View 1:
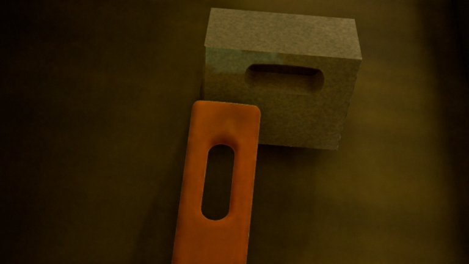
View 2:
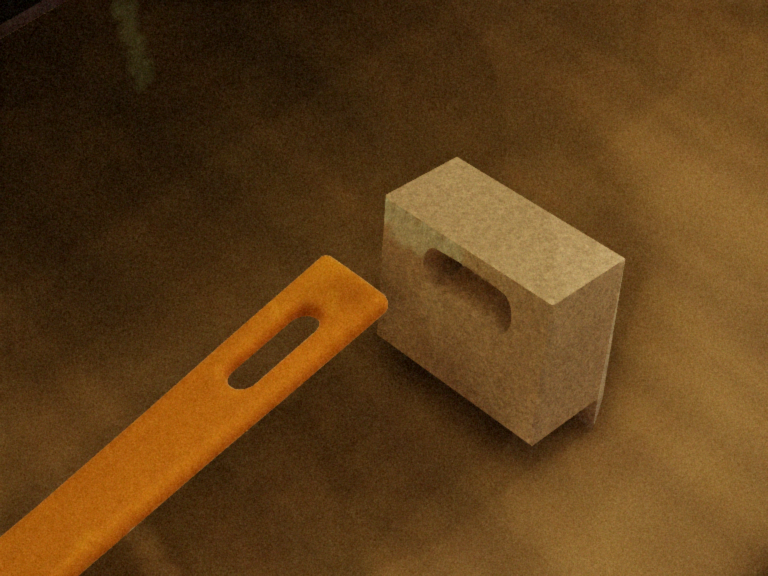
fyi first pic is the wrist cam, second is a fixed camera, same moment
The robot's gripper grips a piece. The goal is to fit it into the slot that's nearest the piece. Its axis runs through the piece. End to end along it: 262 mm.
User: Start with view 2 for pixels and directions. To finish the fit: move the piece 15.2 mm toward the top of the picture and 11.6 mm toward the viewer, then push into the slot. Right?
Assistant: Not yet. That move goes the wrong way. Tilt the piece's rear end 9.7° toward the top of the picture and 13.5° toward the viewer, pivoting on its leading end. Shift the piece 15.2 mm toward the bottom of the picture and 11.6 mm toward the viewer. Then push it straight in.
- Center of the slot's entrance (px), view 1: (284, 79)
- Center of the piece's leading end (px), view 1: (227, 104)
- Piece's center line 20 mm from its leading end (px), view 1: (220, 158)
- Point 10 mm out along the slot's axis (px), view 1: (284, 97)
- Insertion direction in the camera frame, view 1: [0.06, -0.69, 0.72]
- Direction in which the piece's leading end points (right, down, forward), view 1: [0.09, -0.86, 0.50]
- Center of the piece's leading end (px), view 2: (359, 278)
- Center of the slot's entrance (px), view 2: (466, 289)
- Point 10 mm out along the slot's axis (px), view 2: (436, 307)
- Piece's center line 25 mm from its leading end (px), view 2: (281, 344)
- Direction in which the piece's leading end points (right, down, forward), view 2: [0.71, -0.61, 0.35]
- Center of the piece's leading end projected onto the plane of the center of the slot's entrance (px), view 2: (409, 249)
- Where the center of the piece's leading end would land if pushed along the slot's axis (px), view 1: (230, 73)
